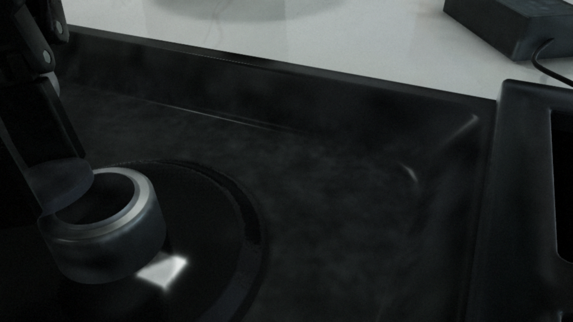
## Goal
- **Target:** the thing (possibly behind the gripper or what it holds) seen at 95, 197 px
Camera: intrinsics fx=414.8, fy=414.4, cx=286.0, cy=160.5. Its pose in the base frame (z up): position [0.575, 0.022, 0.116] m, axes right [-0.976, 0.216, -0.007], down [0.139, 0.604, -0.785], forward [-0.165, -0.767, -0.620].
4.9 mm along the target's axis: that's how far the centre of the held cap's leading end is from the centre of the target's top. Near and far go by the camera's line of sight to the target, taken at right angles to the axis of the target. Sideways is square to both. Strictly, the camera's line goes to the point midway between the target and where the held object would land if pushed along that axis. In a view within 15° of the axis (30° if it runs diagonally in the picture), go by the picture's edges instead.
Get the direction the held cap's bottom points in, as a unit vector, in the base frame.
[-0.12, 0.13, -0.99]
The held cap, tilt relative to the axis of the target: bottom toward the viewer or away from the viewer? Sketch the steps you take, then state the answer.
Bottom at [49, 192]
10 mm back along its center line: [37, 171]
If it were straight, that would be at [39, 173]
The difference has a component of 2.4 px away from the viewer
At about 1.48 px/mm, that's 2.4 / 1.48 = 1.6 mm
Its upper end leans asin(1.6 / 10) = 9° that way, so its bottom points toward the viewer
Answer: toward
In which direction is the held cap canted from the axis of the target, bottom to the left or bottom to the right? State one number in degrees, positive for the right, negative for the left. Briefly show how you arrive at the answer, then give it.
Bottom at [49, 192]
10 mm back along its center line: [37, 171]
If it were straight, that would be at [39, 173]
The difference has a component of 1.8 px to the left
At about 3.06 px/mm, that's 1.8 / 3.06 = 0.6 mm
Its upper end leans asin(0.6 / 10) = 3° that way, so its bottom points to the right
Answer: 3
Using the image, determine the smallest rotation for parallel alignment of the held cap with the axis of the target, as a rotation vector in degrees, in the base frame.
[-7, -7, 0]
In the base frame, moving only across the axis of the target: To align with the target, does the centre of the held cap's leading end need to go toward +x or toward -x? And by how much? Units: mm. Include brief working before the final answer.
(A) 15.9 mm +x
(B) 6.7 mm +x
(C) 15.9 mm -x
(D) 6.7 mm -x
Move to the right ≈ 14.4 mm, along [-0.92, -0.39, 0.00]
Move away from the viewer ≈ -6.9 mm, along [0.39, -0.92, 0.00]
x: 14.4 × -0.92 + -6.9 × 0.39 = -15.9 mm
Answer: C
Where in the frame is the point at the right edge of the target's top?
[135, 181]
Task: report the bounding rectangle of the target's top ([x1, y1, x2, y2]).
[51, 171, 137, 227]
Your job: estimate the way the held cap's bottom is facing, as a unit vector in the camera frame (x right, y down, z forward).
[0.15, 0.83, 0.53]
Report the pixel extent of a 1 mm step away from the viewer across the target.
1.6
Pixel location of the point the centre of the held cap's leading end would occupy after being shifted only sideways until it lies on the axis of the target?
[92, 188]
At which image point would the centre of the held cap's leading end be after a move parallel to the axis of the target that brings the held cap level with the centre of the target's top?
[53, 201]
